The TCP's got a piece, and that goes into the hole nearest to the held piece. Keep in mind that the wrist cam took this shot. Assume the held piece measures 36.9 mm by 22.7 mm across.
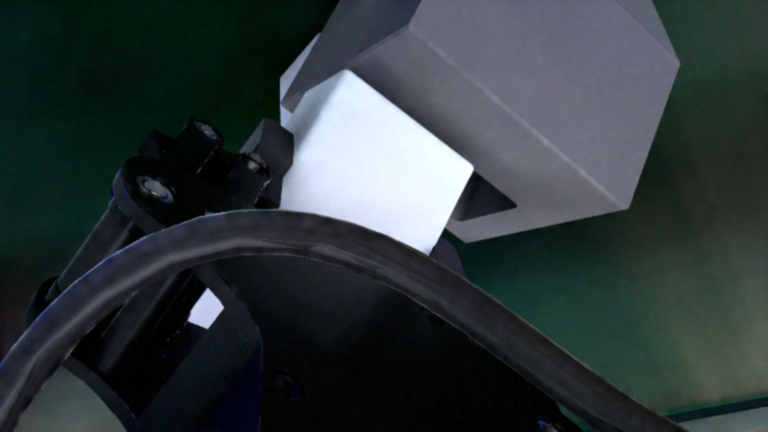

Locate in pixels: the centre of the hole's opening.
(430, 170)
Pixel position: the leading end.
(389, 127)
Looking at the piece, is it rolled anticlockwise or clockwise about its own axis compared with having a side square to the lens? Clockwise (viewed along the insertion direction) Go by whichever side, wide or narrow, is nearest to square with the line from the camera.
clockwise
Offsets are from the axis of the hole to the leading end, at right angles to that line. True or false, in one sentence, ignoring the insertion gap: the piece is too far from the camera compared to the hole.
False, it is not too far from the camera.
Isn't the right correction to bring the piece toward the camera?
No
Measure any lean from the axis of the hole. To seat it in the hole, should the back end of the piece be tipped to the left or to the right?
right
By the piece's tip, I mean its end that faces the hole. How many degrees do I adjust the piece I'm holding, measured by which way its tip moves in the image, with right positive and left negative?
-2°
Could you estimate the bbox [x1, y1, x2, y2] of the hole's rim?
[343, 110, 520, 222]
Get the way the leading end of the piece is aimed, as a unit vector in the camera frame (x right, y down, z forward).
[0.45, -0.83, 0.33]
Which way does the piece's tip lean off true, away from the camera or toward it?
Toward
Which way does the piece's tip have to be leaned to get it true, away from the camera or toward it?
Away
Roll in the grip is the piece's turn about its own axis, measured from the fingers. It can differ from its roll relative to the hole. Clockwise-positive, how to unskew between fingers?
-4°
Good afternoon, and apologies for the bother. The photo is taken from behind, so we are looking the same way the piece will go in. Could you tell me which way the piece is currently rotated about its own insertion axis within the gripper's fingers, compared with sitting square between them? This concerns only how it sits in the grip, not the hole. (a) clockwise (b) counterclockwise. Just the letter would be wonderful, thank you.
a
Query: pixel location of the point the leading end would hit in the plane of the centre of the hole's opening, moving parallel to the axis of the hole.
(397, 111)
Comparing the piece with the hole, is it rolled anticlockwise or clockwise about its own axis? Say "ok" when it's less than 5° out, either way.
ok
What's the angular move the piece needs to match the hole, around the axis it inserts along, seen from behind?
2 degrees clockwise
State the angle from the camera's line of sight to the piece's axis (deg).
66°
